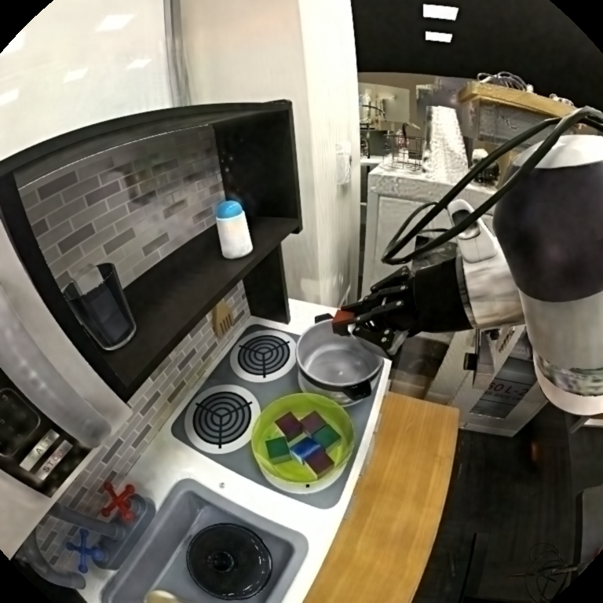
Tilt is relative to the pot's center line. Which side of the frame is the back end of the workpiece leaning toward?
Left

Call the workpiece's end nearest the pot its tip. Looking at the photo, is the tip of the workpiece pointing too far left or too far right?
It's pointing too far right.

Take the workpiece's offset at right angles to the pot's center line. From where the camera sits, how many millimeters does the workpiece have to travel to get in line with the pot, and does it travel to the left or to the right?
4.8 mm, to the left

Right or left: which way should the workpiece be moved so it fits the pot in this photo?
left

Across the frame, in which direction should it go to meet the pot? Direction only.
left

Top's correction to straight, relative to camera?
8.1° away from the camera.

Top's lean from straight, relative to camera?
8.1° toward the camera.

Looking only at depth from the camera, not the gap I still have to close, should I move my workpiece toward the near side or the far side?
Toward the near side.

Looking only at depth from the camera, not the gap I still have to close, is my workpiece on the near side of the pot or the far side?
It's on the far side.

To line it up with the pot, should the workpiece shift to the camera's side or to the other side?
the camera's side
